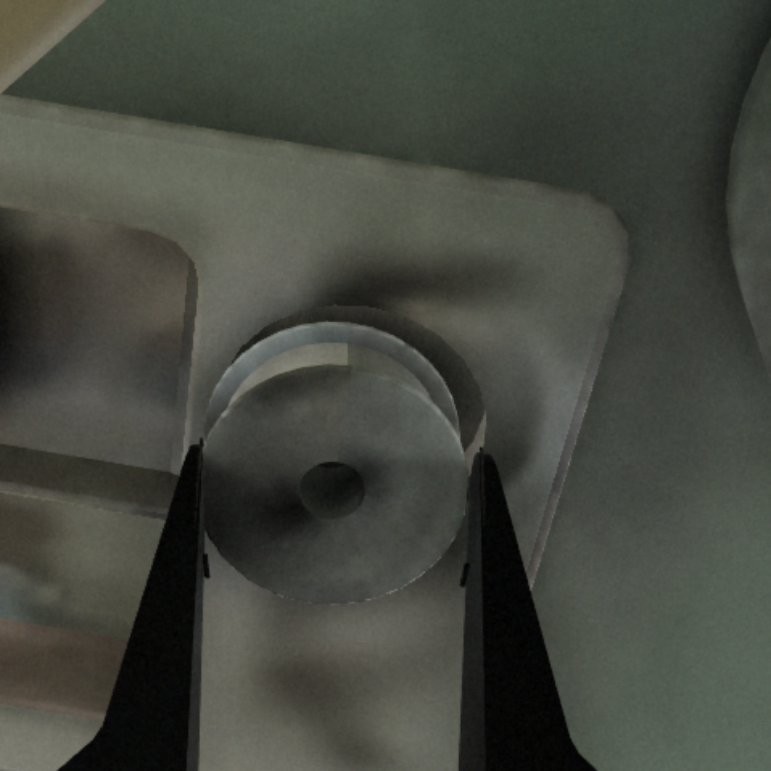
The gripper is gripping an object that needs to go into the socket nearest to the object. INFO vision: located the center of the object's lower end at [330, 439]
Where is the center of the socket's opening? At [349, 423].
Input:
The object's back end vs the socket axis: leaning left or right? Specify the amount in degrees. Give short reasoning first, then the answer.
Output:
Leading end at [330, 439]
10 mm back along its center line: [332, 488]
If it were straight, that would be at [321, 499]
The difference has a component of 9.1 px right
At about 10.61 px/mm, that's 9.1 / 10.61 = 0.9 mm
Its back end leans asin(0.9 / 10) = 5° that way, so its leading end points left
Final answer: 5 deg right

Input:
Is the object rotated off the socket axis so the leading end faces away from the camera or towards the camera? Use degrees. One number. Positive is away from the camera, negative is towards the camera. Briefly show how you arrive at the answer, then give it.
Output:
Leading end at [330, 439]
10 mm back along its center line: [332, 488]
If it were straight, that would be at [321, 499]
The difference has a component of 11.3 px towards the camera
At about 8.43 px/mm, that's 11.3 / 8.43 = 1.3 mm
Its back end leans asin(1.3 / 10) = 7° that way, so its leading end points away from the camera
Final answer: 7

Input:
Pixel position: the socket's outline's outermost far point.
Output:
[333, 528]

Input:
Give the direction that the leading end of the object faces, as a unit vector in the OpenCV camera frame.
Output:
[0.01, -0.50, 0.86]

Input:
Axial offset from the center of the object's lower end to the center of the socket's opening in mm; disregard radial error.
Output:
3.6 mm

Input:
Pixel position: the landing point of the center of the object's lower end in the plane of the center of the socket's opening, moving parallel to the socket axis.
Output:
[334, 418]

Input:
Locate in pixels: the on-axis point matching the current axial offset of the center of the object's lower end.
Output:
[346, 443]
